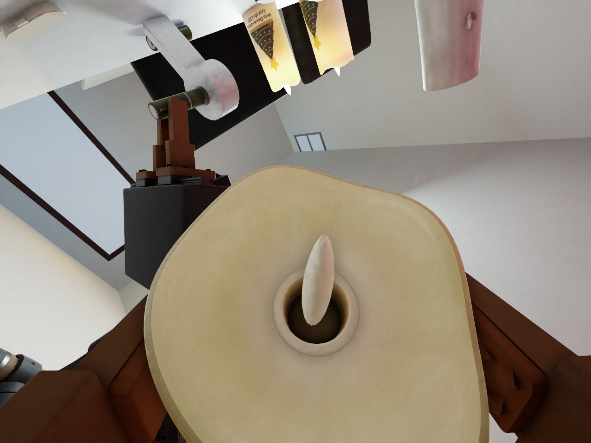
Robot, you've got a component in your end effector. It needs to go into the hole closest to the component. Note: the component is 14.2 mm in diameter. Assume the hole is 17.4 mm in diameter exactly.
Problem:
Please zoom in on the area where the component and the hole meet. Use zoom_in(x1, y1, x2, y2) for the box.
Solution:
zoom_in(140, 60, 240, 160)
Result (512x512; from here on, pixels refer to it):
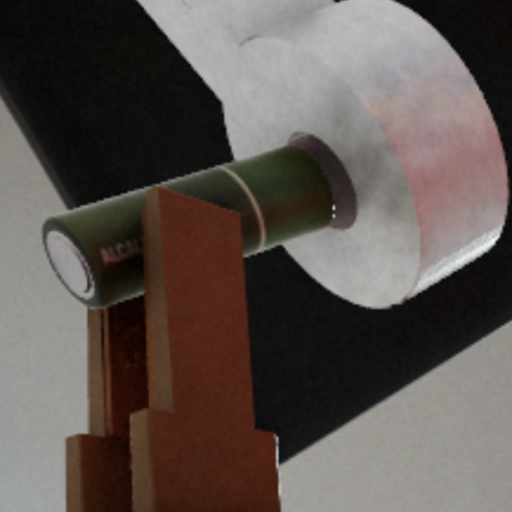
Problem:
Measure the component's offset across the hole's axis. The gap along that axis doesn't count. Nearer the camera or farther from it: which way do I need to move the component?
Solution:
Farther from it.
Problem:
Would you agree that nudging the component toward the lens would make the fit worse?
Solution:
Yes
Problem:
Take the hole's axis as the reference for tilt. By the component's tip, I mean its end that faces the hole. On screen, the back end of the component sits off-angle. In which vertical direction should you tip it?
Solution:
Down
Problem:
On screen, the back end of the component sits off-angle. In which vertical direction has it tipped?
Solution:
Up
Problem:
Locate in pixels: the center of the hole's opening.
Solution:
(321, 182)
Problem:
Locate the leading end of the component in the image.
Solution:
(315, 184)
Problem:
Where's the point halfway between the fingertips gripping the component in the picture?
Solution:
(162, 225)
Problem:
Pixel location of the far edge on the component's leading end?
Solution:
(297, 193)
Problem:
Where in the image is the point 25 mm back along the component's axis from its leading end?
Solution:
(201, 222)
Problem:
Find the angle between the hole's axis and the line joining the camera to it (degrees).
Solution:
54
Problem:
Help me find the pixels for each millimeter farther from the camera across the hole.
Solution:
3.1
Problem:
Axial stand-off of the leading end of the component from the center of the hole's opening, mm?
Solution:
4 mm
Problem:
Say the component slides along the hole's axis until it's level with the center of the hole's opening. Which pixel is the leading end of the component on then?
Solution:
(328, 178)
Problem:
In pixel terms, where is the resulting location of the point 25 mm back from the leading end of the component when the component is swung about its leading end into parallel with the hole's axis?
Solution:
(210, 236)
